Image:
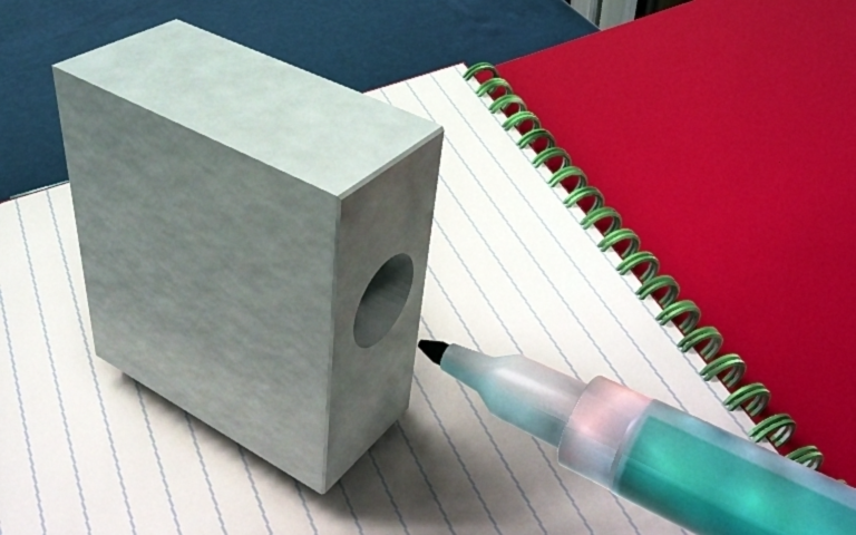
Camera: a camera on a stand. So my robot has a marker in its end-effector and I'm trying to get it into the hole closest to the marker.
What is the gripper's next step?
Swing the marker's back end 2° farther from the camera, pivoting on its leading end. Shift the marker 3.9 mm up in the image and 7.1 mm closer to the camera. Then slide it straight in.
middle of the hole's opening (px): [384, 301]
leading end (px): [420, 343]
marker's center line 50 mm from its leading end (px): [681, 468]
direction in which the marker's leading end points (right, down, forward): [-0.83, -0.36, 0.42]
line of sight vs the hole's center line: 66°
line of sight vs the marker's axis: 67°
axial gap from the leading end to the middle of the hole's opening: 6.9 mm
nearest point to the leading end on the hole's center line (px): [416, 317]
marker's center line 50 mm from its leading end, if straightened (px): [679, 476]
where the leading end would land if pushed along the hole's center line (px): [388, 327]
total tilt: 3°
